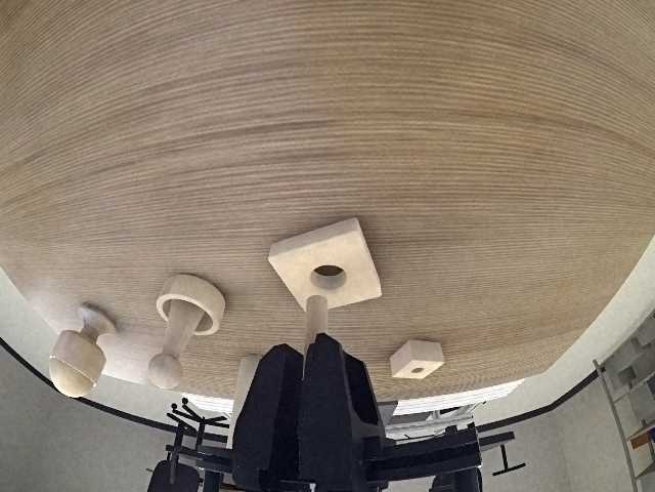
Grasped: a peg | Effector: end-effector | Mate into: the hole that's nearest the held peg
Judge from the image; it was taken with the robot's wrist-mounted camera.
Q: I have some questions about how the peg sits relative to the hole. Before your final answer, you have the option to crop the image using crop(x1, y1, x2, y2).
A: crop(240, 220, 390, 370)
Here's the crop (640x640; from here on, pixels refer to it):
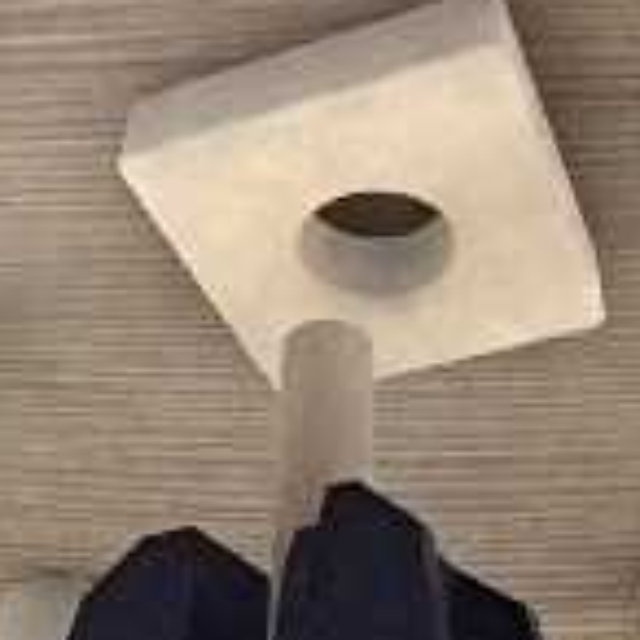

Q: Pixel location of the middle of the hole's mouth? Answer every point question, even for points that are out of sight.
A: (376, 250)

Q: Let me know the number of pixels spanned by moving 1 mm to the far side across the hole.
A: 6.1

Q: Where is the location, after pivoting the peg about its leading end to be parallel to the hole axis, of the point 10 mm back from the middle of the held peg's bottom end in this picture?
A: (324, 424)

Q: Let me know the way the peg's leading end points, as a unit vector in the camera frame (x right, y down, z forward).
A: [0.00, -0.70, 0.72]

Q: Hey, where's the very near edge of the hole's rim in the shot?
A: (379, 193)

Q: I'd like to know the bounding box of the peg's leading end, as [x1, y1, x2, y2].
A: [282, 315, 372, 366]

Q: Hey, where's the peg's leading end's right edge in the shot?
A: (373, 342)

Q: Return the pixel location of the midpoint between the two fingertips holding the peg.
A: (313, 562)

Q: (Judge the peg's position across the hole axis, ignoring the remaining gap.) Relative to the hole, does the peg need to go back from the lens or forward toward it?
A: Back from the lens, 4.9 mm.

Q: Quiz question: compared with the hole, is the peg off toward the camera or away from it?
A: Toward it

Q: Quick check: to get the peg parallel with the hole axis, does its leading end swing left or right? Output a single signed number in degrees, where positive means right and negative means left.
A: 1

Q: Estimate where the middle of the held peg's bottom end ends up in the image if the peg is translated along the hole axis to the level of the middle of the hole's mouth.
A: (332, 219)

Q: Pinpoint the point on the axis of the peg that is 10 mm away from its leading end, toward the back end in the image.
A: (325, 428)

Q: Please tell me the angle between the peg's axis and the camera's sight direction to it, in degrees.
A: 55

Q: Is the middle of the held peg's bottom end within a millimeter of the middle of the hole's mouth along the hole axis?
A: No

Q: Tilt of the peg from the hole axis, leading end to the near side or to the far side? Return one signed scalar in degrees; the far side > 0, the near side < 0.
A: -4

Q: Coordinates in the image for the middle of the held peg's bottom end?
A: (327, 342)

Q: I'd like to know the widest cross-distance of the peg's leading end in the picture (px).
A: 91

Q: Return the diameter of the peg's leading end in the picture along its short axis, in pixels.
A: 51

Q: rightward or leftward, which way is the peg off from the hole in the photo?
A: leftward
